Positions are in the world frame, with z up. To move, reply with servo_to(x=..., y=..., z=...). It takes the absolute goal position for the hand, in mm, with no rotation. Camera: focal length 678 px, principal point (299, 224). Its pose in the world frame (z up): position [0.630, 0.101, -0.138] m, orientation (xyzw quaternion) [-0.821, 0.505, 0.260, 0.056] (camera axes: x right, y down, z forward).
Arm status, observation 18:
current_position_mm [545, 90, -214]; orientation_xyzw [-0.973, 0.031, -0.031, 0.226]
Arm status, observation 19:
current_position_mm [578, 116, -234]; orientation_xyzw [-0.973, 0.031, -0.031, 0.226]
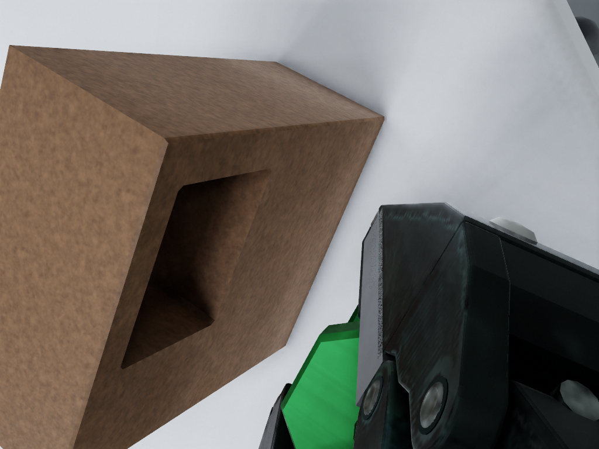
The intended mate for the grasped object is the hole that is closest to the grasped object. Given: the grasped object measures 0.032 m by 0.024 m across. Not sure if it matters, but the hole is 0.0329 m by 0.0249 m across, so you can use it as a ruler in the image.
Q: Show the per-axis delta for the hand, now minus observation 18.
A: [33, 26, -20]
